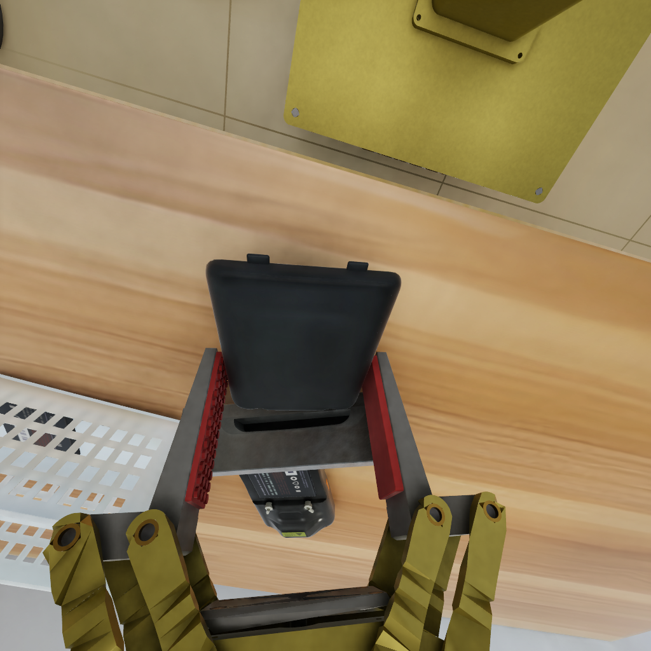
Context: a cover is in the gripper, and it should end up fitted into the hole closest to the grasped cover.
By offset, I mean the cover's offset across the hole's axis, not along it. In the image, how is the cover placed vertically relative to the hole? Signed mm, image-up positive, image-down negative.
+5.6 mm
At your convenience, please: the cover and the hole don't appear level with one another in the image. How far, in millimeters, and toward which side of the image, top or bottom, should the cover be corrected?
Toward the bottom, 5.6 mm
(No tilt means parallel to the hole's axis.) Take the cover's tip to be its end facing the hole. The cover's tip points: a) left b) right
a
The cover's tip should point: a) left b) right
b
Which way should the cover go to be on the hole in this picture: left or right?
left
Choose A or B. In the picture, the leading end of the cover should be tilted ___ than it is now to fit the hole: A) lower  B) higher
B
